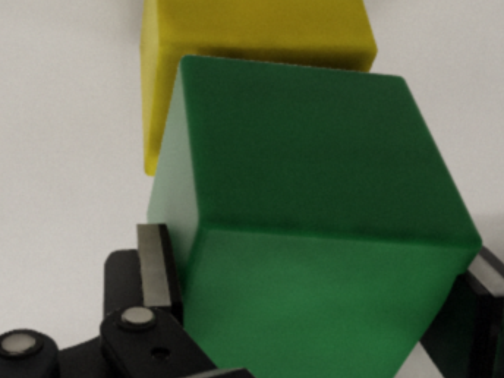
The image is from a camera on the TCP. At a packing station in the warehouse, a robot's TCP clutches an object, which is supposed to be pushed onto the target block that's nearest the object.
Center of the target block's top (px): (251, 121)
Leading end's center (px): (265, 148)
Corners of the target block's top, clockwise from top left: (159, 44), (381, 50), (323, 182), (143, 179)
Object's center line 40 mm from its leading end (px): (296, 281)
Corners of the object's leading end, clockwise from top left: (180, 49), (406, 72), (334, 227), (145, 212)
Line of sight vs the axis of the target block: 50°
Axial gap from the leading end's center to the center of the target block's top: 9.4 mm
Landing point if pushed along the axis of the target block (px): (260, 118)
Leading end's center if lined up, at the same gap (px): (255, 151)
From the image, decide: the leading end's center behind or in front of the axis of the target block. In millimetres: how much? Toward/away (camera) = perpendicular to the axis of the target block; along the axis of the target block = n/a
In front, 0.6 mm
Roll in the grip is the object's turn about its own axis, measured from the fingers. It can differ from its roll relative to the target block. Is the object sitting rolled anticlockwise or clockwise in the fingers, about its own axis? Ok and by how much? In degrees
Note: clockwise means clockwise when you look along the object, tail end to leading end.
Clockwise, 9°
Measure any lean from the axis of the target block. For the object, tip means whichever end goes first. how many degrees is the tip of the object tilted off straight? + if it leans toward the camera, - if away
-10°
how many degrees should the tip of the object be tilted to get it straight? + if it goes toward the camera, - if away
+10°
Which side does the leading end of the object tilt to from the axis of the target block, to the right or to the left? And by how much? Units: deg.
Left, 3°
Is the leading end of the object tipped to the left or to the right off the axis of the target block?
Left
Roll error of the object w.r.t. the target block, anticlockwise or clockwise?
Clockwise
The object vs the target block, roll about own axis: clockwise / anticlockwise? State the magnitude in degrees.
Clockwise, 5°
